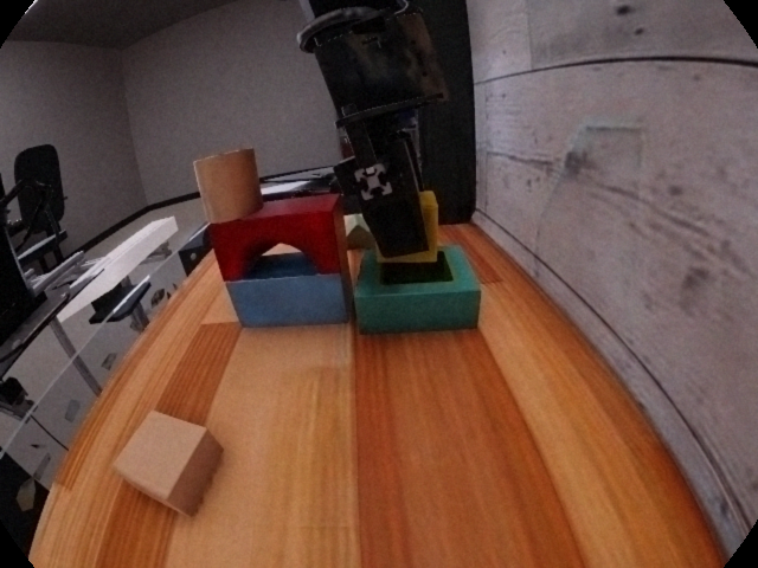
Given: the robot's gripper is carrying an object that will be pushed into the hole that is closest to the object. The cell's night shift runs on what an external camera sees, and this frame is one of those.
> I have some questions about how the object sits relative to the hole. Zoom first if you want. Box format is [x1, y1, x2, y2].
[340, 150, 510, 320]
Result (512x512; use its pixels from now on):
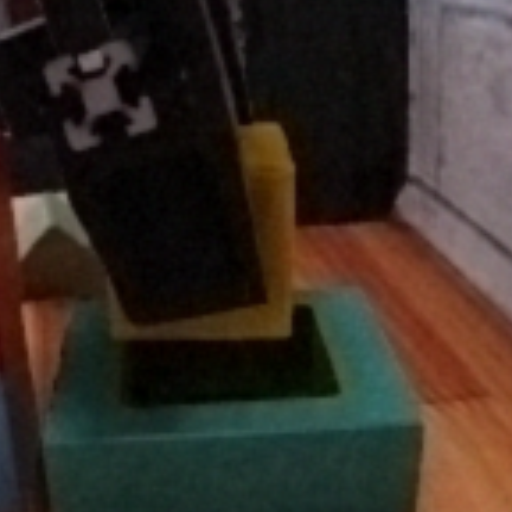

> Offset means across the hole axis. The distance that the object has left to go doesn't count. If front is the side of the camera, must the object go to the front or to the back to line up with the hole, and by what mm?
To the front, 12.3 mm.

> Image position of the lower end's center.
(201, 304)

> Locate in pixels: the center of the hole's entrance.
(224, 351)

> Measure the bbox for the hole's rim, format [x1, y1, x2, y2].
[118, 304, 342, 408]

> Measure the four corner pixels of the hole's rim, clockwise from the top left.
(125, 314), (311, 304), (342, 396), (118, 408)

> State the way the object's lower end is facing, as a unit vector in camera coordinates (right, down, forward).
[0.06, 0.86, 0.51]

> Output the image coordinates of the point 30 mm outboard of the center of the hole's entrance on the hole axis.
(216, 175)

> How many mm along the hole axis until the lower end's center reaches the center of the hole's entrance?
3.0 mm

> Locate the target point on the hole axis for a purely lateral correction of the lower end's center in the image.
(223, 334)

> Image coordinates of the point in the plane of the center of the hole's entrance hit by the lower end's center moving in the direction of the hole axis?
(202, 320)
